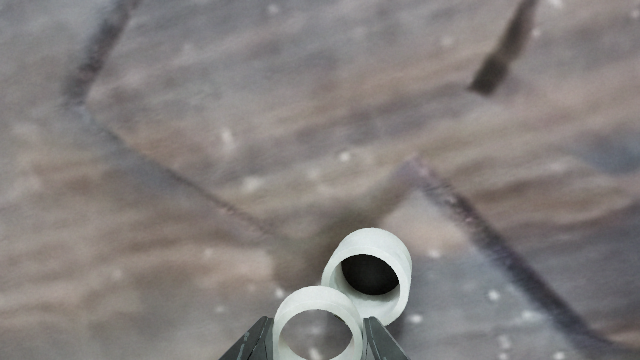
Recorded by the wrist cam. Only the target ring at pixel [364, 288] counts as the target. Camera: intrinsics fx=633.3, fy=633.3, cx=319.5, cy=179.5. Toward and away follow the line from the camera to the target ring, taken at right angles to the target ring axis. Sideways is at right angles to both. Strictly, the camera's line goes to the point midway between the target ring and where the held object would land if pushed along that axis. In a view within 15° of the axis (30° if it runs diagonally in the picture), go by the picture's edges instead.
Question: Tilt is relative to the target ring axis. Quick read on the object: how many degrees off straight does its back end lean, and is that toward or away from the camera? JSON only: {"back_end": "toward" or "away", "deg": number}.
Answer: {"back_end": "toward", "deg": 6}
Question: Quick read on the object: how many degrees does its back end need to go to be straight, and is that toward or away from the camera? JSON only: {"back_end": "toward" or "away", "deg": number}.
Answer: {"back_end": "away", "deg": 6}
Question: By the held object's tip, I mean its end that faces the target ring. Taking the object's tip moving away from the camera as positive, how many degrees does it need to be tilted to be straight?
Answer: -6°
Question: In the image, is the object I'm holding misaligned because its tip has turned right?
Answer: No
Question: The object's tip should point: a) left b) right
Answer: b
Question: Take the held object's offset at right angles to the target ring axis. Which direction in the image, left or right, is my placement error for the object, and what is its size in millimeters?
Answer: Left, 6.6 mm
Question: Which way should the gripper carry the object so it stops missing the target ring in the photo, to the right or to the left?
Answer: It should carry it to the right.
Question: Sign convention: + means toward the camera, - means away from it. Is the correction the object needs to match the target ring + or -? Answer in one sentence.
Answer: The correction is +.
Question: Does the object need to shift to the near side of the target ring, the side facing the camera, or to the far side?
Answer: near
